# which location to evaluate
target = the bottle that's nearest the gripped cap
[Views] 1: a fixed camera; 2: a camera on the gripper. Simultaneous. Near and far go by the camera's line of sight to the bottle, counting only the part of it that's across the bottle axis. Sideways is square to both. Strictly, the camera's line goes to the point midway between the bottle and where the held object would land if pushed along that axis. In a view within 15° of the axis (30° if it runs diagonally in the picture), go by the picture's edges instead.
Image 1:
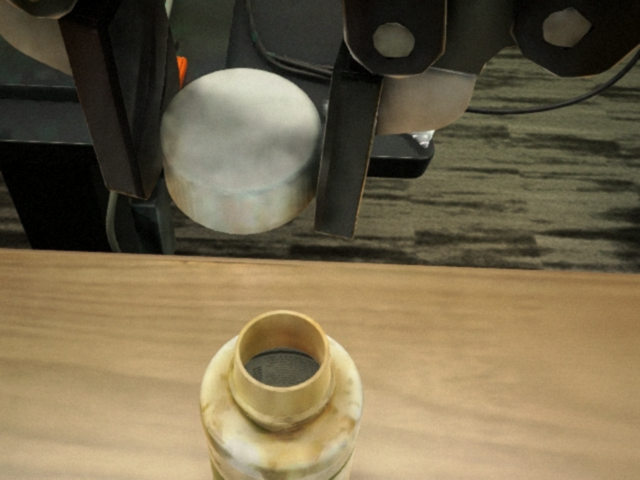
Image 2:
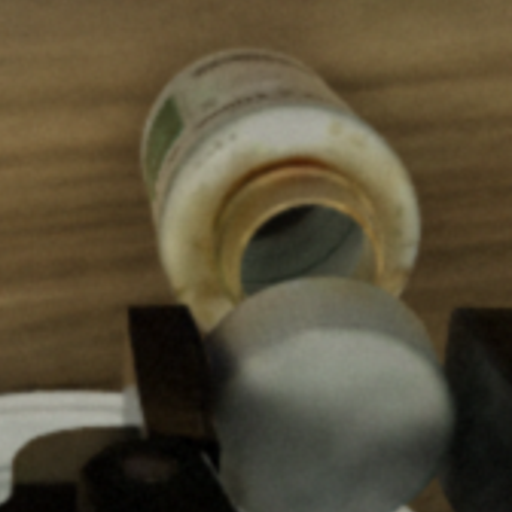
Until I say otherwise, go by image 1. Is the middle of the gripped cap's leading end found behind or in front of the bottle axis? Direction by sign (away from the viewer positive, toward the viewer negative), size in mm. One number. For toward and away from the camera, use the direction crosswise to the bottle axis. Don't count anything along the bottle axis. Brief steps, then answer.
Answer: Image 1: leading end at (243, 168), bottle at (282, 348)
Image 2: leading end at (311, 382), bottle at (308, 270)
Let g be the gap along the axis, d the offset away from image 1's camera, and s the offset to the right in image 1
s ≈ -6.9 mm
In image 1 it looks 31.9 mm out along the axis: 0.54 g + 0.84 d + 0.03 s = 31.9
In image 2 it looks 11.3 mm out along the axis: 0.31 g - 0.92 d + 0.26 s = 11.3
Solving: g = 53.5 mm, d = 3.8 mm
Answer: 3.8
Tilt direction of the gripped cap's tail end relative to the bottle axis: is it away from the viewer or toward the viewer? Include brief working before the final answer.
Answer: If it were straight, the gripped cap would be seen about 47° from end-on
It's seen about 36° from end-on
Its tail end leans 47 - 36 = 11° toward the viewer, so its leading end points away from the viewer
Answer: toward
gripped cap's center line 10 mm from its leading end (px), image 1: (241, 133)
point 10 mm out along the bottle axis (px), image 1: (282, 324)
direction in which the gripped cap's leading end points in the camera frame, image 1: [-0.06, 0.50, 0.87]
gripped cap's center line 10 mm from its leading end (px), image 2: (328, 430)
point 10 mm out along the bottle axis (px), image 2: (318, 289)
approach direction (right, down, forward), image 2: [0.03, -0.31, 0.95]
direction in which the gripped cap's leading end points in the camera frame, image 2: [-0.02, -0.48, 0.87]
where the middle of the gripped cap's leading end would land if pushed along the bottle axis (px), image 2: (257, 258)
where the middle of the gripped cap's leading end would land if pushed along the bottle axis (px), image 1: (252, 336)
